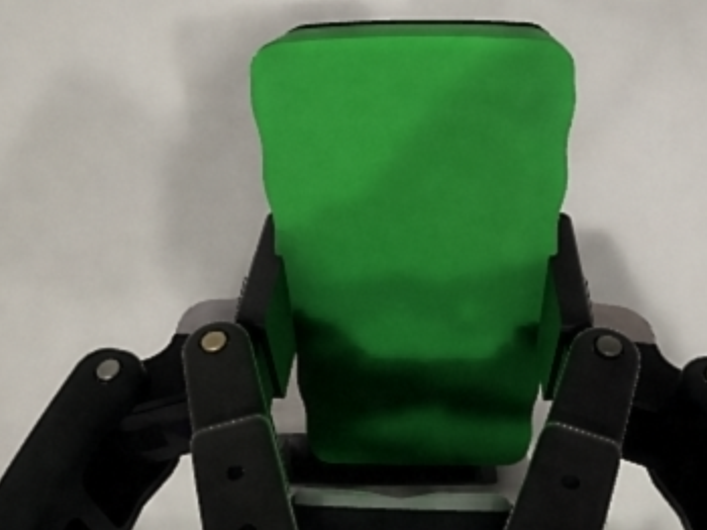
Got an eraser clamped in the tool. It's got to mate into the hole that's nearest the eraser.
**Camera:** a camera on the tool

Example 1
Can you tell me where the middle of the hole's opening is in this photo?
(376, 457)
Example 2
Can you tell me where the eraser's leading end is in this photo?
(420, 439)
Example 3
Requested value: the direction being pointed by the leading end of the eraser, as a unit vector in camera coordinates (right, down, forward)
[0.01, 0.73, 0.68]
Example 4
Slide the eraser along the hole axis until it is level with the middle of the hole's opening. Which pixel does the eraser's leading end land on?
(420, 465)
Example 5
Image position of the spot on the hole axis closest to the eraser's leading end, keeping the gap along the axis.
(375, 432)
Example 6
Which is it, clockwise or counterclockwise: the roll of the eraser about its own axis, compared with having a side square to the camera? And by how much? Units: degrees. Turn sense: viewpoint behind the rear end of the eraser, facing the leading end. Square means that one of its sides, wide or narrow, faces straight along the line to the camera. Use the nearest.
Clockwise, 2°
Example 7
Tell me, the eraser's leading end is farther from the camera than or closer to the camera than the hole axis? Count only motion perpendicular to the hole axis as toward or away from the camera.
Closer
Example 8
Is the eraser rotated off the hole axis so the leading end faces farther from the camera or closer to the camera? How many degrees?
Farther, 11°
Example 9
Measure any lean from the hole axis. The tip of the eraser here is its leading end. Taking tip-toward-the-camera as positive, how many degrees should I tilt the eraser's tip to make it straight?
11 degrees
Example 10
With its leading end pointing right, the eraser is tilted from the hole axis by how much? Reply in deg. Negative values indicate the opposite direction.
0
